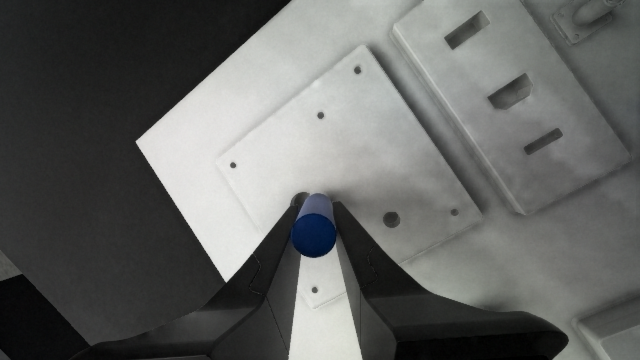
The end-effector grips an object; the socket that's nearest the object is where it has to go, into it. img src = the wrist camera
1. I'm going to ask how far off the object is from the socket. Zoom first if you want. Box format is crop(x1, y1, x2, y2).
crop(260, 150, 380, 270)
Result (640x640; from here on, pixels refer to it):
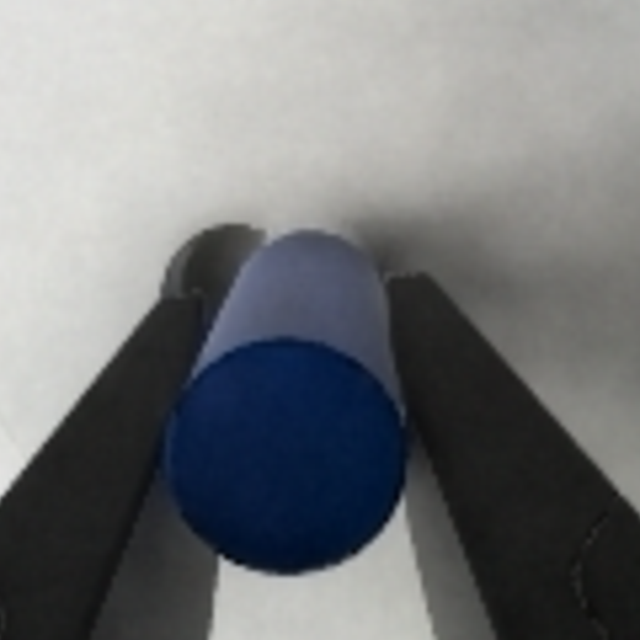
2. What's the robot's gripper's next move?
Tilt the object's rear end 10 degrees to the left, pivoting on its leading end. Move the object 9.0 mm to the left and 1.0 mm toward the bottom of the picture. Then guide it straight in.
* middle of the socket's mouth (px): [237, 302]
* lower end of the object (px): [309, 305]
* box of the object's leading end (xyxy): [232, 230, 385, 380]
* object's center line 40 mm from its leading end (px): [291, 419]
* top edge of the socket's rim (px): [236, 224]
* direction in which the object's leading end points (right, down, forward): [0.02, -0.09, 1.00]
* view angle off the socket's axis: 19 degrees
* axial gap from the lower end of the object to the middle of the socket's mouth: 4.7 mm
